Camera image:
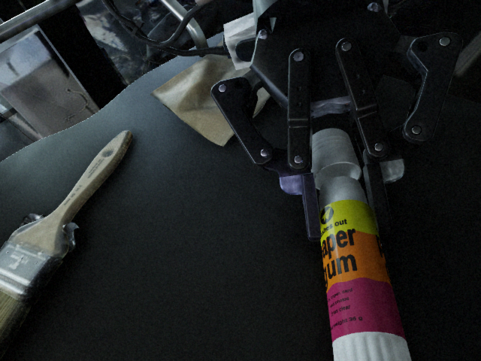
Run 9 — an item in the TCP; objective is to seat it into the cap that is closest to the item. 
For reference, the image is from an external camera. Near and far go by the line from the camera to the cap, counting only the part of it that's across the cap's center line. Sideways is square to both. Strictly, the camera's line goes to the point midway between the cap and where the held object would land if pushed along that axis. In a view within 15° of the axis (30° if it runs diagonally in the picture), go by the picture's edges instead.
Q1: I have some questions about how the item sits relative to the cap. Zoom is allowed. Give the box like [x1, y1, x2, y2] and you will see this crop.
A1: [240, 90, 480, 330]
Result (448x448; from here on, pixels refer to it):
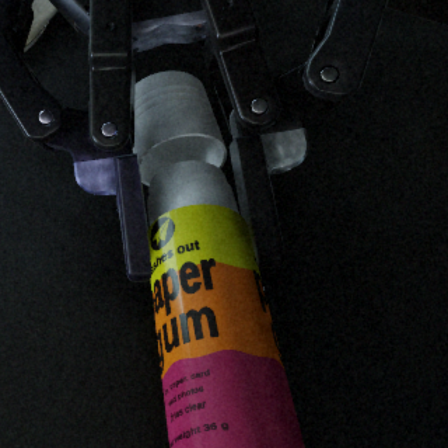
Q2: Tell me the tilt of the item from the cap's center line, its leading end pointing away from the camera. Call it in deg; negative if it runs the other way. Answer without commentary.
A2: 6.2
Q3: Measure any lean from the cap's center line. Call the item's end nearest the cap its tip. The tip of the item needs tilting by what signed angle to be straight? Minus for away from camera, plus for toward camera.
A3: +6.2°
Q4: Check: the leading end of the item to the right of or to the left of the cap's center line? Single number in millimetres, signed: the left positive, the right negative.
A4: 0.3
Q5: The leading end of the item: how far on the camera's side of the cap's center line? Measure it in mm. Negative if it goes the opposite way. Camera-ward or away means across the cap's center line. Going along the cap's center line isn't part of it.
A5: 0.5
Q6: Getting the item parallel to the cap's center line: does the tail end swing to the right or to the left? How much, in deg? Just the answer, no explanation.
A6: Right, 4.4°
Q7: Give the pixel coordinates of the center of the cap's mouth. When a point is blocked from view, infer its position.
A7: [181, 163]
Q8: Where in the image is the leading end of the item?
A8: [186, 185]
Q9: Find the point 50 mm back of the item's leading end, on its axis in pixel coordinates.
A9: [212, 323]
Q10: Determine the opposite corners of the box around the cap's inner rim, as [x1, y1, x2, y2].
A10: [139, 135, 223, 188]
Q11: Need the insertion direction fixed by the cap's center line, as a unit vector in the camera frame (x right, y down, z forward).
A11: [-0.04, -0.78, 0.63]
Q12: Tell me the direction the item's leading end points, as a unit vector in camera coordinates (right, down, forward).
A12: [0.07, -0.73, 0.68]
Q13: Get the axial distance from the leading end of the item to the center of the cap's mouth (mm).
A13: 9.6 mm
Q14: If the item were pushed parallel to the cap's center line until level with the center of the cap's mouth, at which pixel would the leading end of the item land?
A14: [180, 162]
